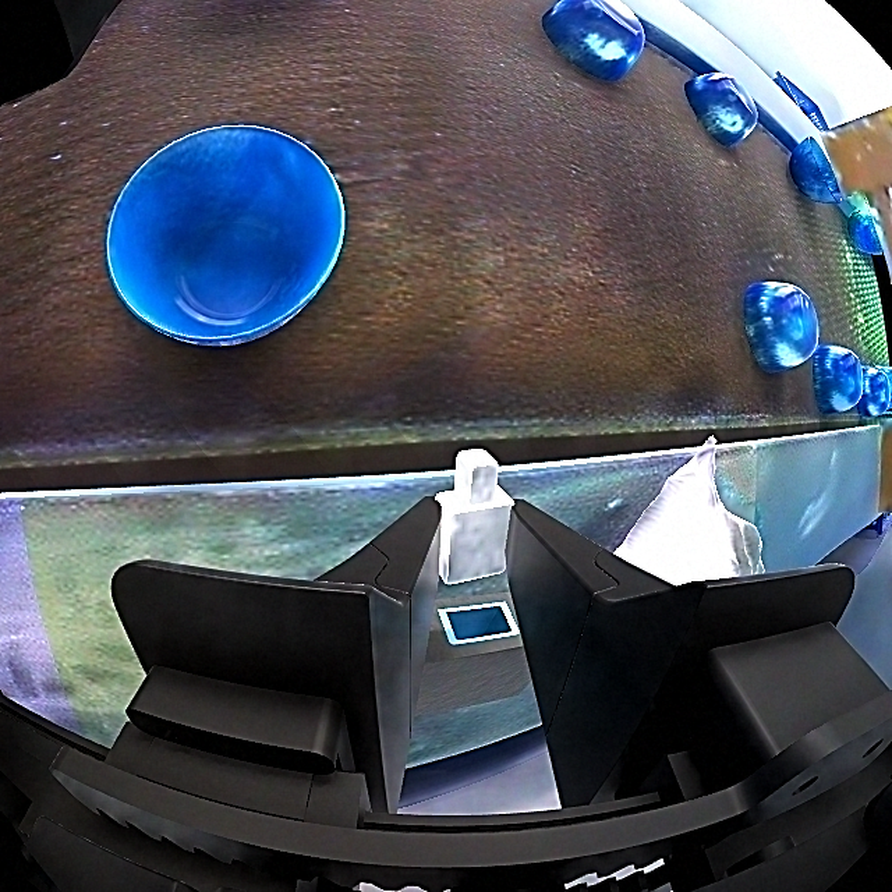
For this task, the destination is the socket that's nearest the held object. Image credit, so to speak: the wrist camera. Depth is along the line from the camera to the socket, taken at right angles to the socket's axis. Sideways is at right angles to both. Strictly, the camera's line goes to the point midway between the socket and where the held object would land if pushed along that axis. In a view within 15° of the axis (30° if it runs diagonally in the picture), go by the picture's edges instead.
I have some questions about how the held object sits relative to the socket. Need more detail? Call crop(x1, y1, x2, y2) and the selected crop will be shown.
crop(350, 420, 600, 670)
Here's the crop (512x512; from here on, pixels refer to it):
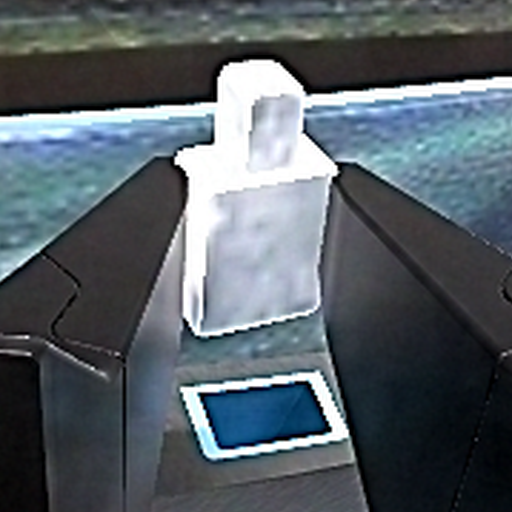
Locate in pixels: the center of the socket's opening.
[266, 413]
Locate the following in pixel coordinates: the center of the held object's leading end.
[244, 306]
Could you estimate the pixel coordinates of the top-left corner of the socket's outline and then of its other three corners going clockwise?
[197, 393], [309, 379], [334, 433], [218, 451]
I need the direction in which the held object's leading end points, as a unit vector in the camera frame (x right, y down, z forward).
[-0.05, 0.92, 0.39]
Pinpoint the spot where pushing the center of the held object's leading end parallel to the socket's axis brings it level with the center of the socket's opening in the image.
[202, 399]
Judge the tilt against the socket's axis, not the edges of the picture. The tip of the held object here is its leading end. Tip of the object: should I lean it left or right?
Left.
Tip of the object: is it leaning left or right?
Right.
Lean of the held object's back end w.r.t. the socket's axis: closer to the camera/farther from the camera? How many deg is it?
4° farther
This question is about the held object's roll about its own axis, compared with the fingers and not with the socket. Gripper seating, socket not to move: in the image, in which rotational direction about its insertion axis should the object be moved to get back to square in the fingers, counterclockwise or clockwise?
Clockwise
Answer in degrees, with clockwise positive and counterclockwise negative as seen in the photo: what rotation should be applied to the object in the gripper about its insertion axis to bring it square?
+21°
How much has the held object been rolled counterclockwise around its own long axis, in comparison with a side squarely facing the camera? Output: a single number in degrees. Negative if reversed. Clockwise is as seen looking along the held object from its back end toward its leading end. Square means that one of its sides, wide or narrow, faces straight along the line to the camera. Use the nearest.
+27
